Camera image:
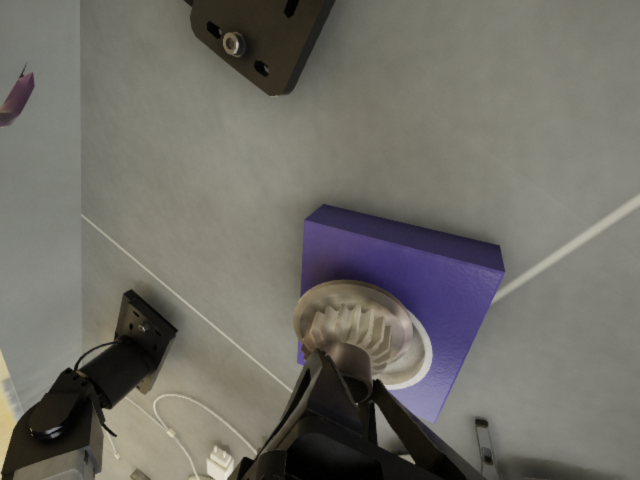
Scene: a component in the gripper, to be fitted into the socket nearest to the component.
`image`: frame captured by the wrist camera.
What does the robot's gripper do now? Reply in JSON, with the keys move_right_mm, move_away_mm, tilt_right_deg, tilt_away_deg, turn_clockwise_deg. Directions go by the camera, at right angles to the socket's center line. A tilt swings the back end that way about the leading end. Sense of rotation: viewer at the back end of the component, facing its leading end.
{"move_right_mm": 15.5, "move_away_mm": 22.7, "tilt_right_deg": -14, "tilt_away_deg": -3, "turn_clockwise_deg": 0}
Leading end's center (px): (351, 324)
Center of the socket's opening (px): (368, 342)
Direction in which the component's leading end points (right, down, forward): [0.19, -0.54, 0.82]
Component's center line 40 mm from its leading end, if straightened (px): (328, 371)
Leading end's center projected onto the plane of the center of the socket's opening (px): (357, 312)
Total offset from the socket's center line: 27.5 mm
